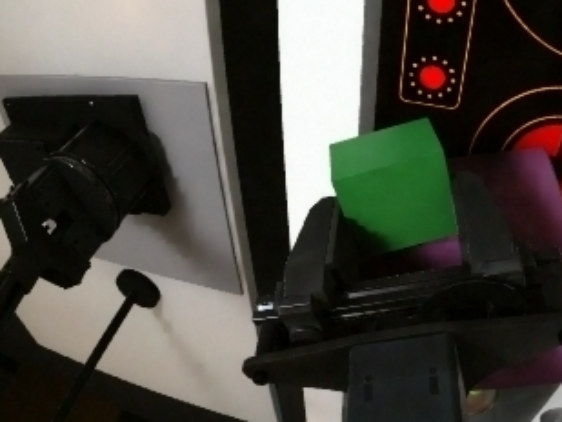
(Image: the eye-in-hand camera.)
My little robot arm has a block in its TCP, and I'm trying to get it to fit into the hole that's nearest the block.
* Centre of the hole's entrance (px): (432, 271)
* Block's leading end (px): (404, 225)
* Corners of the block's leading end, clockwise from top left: (355, 218), (444, 194), (459, 233), (360, 259)
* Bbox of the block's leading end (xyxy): [355, 194, 459, 259]
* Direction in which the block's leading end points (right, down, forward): [0.28, 0.75, 0.60]
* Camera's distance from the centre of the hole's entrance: 17.5 cm
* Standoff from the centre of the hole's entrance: 7.2 mm
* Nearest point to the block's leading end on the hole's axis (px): (429, 258)
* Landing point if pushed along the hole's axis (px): (408, 238)
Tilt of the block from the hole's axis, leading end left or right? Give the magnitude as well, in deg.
1.2 deg right
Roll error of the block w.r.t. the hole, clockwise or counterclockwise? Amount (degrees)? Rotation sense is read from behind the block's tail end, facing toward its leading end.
12.1 deg counterclockwise
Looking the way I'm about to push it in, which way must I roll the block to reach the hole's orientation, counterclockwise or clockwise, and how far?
Clockwise, 12.1°.
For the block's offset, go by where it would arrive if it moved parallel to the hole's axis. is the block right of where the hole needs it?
no
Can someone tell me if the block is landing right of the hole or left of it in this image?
It's landing left of it.
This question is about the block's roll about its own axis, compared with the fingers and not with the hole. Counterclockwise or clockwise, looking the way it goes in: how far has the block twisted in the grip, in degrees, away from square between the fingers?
counterclockwise, 7.1 degrees
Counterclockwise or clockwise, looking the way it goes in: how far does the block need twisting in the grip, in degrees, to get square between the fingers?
clockwise, 7.1 degrees
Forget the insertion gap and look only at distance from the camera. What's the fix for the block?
Move it toward the camera.
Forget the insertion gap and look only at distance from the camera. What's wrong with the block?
Too far from the camera.
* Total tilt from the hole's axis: 1.3 deg
